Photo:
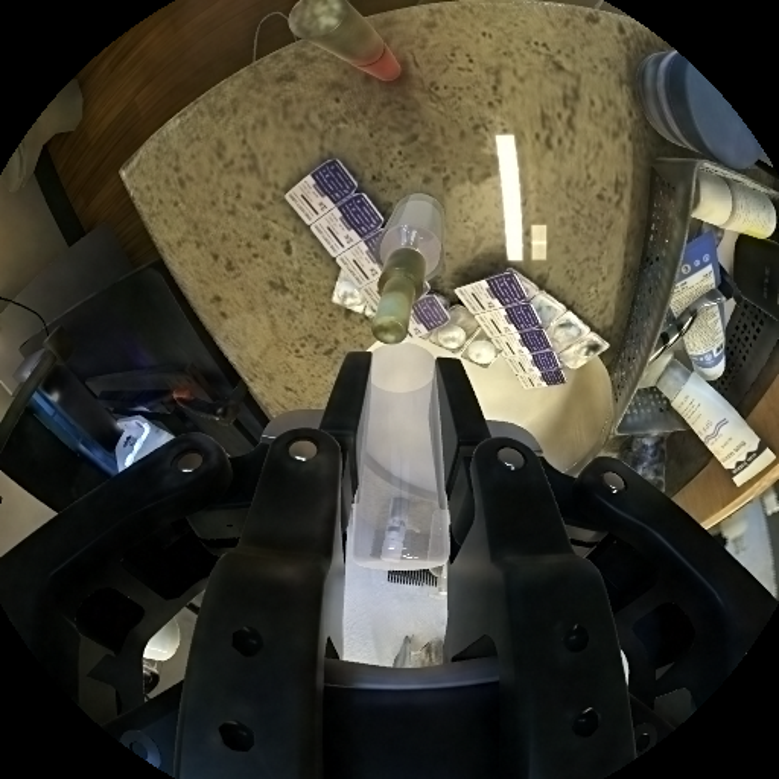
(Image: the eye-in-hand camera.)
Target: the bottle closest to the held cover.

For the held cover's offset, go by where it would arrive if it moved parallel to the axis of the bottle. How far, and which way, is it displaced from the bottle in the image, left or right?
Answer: 6 mm right

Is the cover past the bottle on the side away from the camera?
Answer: Yes

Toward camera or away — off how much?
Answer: 1 mm away from the camera.

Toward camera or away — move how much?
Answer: 1 mm toward the camera.

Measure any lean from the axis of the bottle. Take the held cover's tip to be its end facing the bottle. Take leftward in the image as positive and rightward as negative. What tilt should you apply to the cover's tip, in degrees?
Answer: -8°

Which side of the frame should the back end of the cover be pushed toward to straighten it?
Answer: Left

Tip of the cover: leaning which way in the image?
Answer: Left
